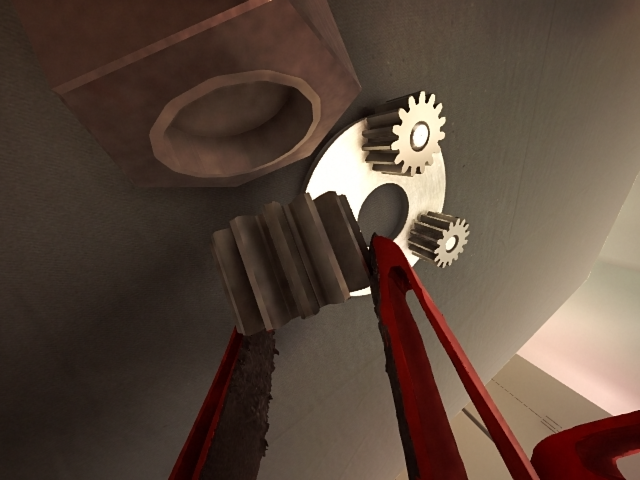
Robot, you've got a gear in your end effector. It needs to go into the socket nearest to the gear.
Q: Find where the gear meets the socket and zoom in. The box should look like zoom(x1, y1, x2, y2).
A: zoom(0, 30, 390, 420)
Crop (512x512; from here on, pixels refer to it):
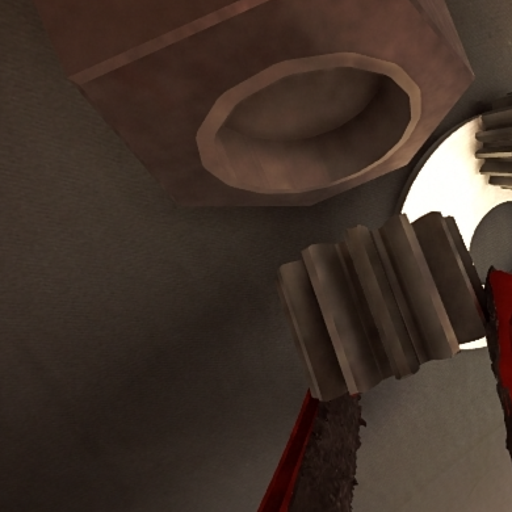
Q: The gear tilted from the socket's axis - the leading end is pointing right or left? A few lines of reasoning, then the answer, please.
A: Leading end at (370, 253)
20 mm back along its center line: (400, 333)
If it were straight, that would be at (402, 330)
The difference has a component of 3.2 px left
At about 4.3 px/mm, that's 3.2 / 4.3 = 0.7 mm
Its tail end leans asin(0.7 / 20) = 2° that way, so its leading end points right
Answer: Right
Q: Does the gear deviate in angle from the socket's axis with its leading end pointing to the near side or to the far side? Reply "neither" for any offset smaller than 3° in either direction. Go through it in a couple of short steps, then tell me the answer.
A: Leading end at (370, 253)
20 mm back along its center line: (400, 333)
If it were straight, that would be at (402, 330)
The difference has a component of 2.2 px to the near side
At about 0.82 px/mm, that's 2.2 / 0.82 = 2.7 mm
Its tail end leans asin(2.7 / 20) = 8° that way, so its leading end points to the far side
Answer: Far side
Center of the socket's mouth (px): (325, 144)
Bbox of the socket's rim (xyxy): [215, 67, 410, 189]
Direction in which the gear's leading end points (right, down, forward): [-0.36, -0.93, 0.11]
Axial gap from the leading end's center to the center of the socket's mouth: 27.5 mm
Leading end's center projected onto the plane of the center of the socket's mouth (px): (325, 144)
